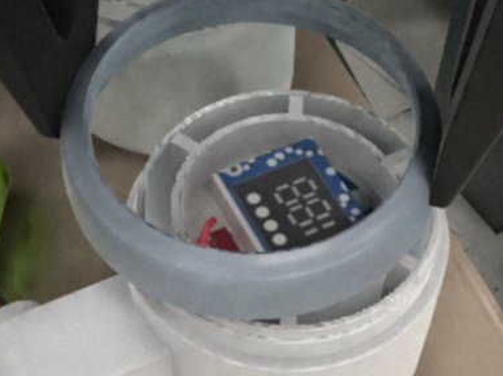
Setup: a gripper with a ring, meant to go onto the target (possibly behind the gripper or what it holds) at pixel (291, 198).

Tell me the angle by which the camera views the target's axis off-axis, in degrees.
37

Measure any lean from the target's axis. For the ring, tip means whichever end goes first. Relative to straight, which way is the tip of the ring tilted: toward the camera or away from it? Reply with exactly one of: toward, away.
away

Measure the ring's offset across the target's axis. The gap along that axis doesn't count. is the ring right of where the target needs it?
no

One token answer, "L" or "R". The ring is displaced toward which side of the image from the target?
L

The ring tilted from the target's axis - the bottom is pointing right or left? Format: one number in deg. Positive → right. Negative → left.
1

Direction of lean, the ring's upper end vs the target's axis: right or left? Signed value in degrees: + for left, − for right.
1

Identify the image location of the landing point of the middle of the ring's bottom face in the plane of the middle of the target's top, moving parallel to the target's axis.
(256, 189)

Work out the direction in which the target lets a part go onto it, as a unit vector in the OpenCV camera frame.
[-0.11, 0.55, 0.83]

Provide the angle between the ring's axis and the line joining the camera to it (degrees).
35

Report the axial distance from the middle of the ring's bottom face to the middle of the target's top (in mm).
9.6

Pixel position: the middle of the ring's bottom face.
(256, 154)

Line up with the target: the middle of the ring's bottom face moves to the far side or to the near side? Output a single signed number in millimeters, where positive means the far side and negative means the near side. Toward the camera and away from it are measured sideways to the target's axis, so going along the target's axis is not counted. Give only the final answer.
-1.6
